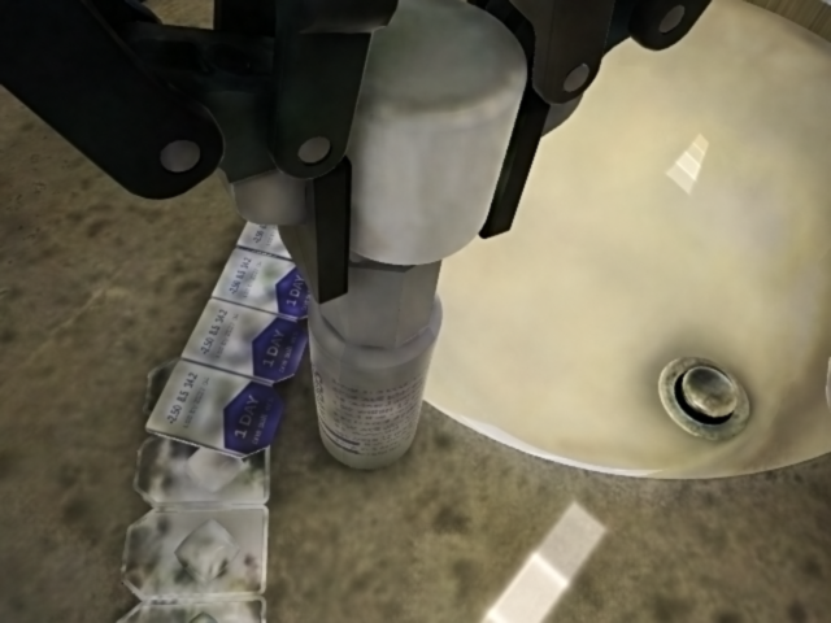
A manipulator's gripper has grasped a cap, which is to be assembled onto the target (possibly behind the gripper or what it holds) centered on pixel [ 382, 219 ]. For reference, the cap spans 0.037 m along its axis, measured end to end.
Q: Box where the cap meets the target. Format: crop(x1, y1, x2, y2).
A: crop(230, 0, 610, 380)
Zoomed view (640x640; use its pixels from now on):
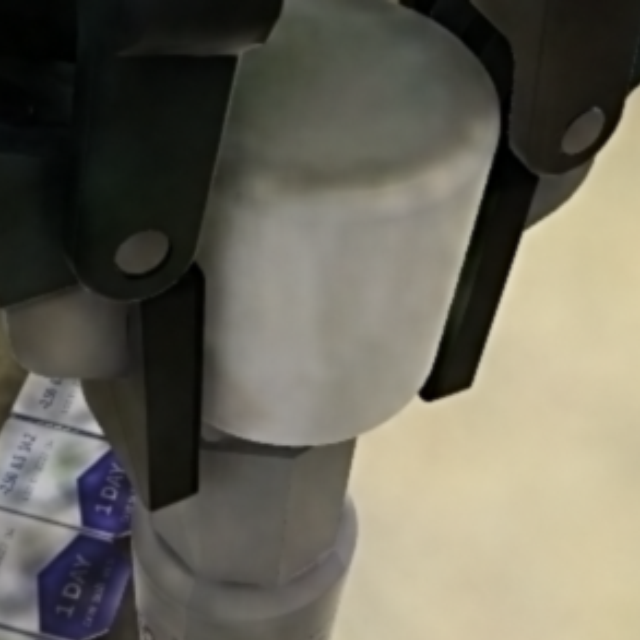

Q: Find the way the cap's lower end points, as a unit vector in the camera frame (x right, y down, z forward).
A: [-0.09, 0.52, 0.85]

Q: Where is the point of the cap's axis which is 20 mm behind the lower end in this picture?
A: [305, 216]

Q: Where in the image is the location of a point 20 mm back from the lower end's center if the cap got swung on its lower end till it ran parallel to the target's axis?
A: [305, 214]

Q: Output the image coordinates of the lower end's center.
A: [291, 341]

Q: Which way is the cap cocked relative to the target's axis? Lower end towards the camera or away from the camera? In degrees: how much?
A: 1 degree away

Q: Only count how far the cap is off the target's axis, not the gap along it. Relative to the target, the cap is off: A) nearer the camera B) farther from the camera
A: A

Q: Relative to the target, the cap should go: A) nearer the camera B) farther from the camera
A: B

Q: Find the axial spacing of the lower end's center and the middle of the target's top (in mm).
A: 7.5

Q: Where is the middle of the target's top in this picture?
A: [256, 368]

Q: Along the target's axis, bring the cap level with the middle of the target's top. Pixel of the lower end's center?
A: [287, 380]
